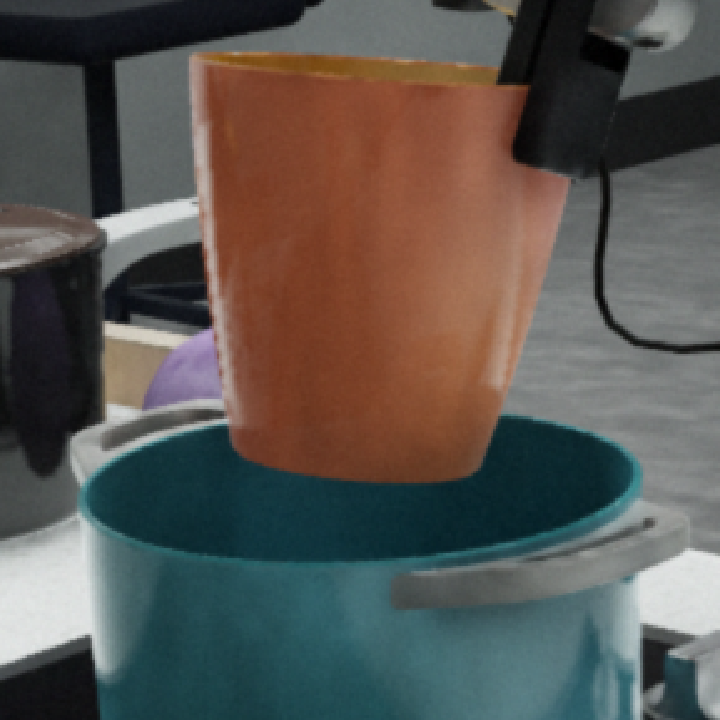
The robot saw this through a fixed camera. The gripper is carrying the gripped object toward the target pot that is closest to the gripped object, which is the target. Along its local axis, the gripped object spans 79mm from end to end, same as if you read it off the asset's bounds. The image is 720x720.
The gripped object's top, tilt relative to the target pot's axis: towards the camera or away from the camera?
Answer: away
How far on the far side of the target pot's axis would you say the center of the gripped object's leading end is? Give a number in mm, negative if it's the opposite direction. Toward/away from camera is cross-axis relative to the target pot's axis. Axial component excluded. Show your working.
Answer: Leading end at (355, 459), target pot at (356, 479)
Gap along the axis ≈ 4.4 mm
Pushed straight in, it lands at (356, 480)
Its miss has a component of 0.7 px towards the camera
Scale that way ≈ 1.36 px/mm
Offset = 0.7 / 1.36 = 0.5 mm
Answer: -0.5
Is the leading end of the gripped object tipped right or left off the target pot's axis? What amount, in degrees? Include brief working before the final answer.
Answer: Leading end at (355, 459)
50 mm back along its center line: (375, 214)
If it were straight, that would be at (344, 217)
The difference has a component of 31.4 px right
At about 5.08 px/mm, that's 31.4 / 5.08 = 6.2 mm
Its top leans asin(6.2 / 50) = 7° that way, so its leading end points left
Answer: left, 7 deg
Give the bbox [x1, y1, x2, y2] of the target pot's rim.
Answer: [85, 409, 631, 562]
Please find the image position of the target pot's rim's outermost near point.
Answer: (360, 562)
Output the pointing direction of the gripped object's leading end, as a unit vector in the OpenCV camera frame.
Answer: [-0.05, 0.98, 0.18]
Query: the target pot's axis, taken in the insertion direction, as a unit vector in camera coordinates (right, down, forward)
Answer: [0.08, 0.96, 0.26]
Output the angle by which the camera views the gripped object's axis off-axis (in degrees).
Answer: 80 deg
